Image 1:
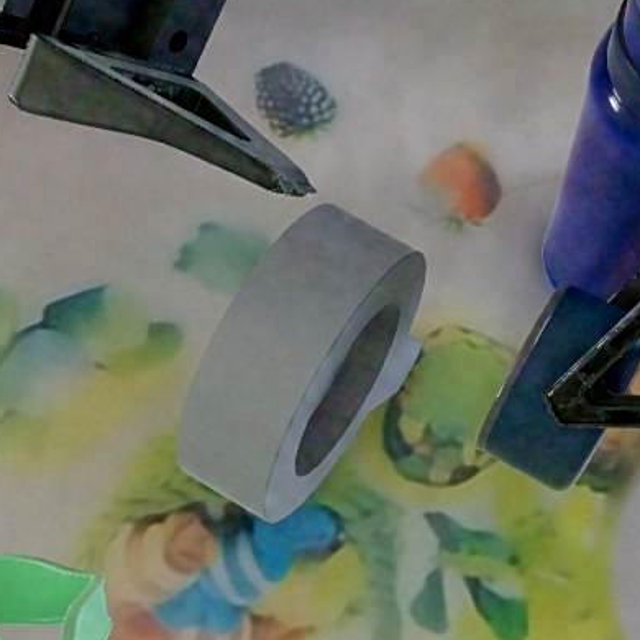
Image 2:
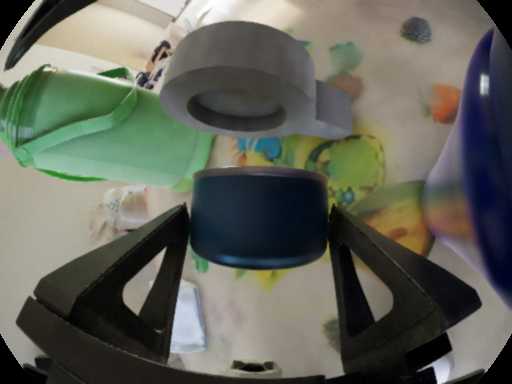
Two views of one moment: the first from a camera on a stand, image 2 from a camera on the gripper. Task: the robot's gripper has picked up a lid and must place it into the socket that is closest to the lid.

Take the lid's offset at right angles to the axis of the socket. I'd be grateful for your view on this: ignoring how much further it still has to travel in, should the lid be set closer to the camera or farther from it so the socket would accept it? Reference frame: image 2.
farther

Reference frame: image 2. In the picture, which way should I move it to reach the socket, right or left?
left

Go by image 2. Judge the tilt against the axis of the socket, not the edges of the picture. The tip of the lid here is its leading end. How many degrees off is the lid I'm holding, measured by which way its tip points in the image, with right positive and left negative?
-3°

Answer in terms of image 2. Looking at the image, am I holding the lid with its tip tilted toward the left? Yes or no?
Yes
